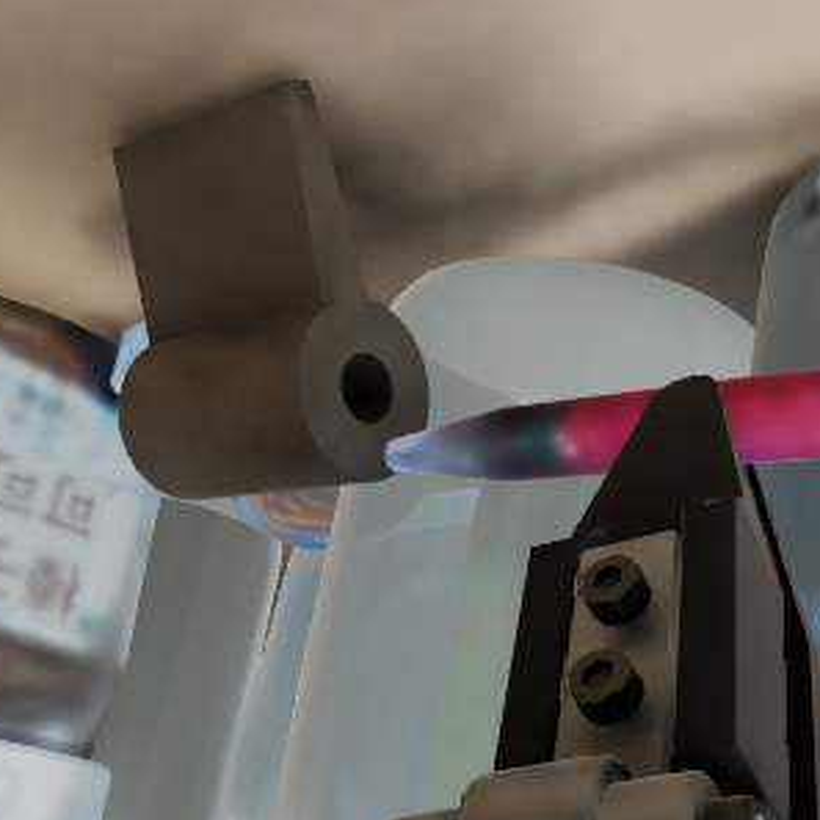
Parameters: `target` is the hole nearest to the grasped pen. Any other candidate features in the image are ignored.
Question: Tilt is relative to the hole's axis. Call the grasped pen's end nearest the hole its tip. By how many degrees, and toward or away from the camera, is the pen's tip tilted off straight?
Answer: 5.5 degrees, toward the camera.
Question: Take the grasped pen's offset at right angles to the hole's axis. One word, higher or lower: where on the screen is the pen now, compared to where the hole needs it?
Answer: lower
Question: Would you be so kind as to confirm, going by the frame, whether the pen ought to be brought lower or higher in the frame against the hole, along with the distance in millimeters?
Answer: Higher, 9.7 mm
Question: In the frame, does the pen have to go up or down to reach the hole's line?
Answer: It has to go up in the frame.
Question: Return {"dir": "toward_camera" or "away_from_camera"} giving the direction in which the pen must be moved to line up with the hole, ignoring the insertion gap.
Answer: {"dir": "away_from_camera"}
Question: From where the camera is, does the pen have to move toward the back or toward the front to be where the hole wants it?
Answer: back
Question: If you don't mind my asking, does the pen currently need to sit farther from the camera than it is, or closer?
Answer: farther
